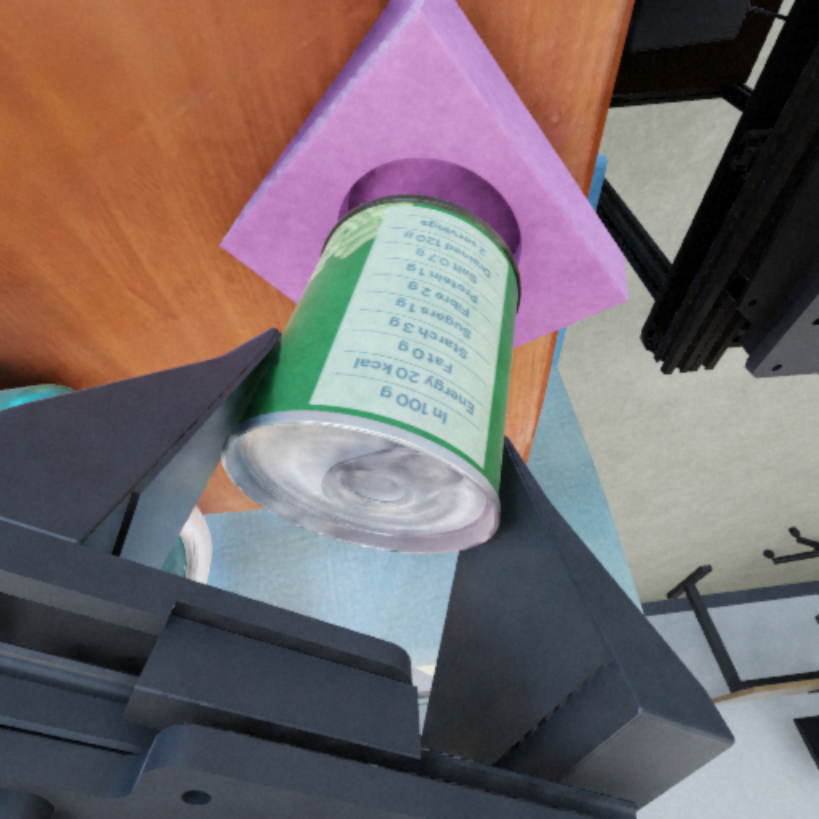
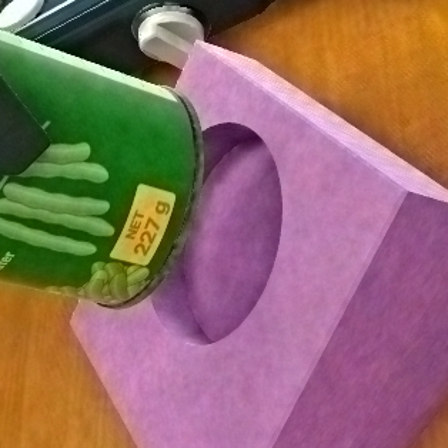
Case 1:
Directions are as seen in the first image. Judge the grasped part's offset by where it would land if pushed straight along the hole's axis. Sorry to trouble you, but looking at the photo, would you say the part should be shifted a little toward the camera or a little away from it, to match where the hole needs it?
away

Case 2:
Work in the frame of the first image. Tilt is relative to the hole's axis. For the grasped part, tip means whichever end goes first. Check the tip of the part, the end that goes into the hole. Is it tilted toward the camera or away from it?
Away from it
